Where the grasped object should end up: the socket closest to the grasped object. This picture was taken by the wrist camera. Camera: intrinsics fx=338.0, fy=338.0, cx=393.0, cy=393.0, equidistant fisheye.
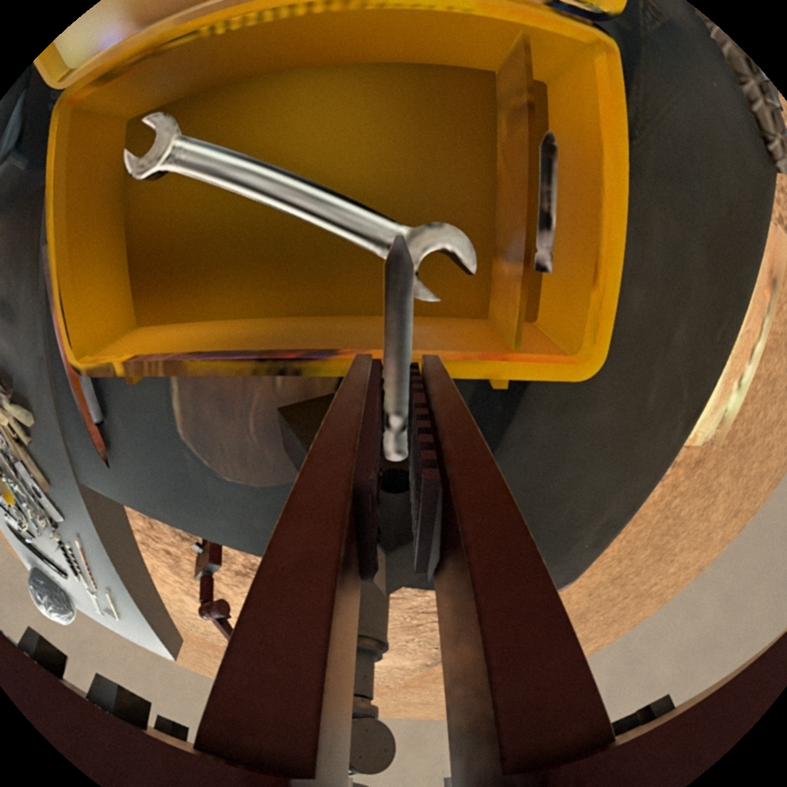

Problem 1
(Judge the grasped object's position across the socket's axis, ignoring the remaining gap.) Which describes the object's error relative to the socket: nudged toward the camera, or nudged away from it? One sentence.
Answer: It's nudged away from the camera.
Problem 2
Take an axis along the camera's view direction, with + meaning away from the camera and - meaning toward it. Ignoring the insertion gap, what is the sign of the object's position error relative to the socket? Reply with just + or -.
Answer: +
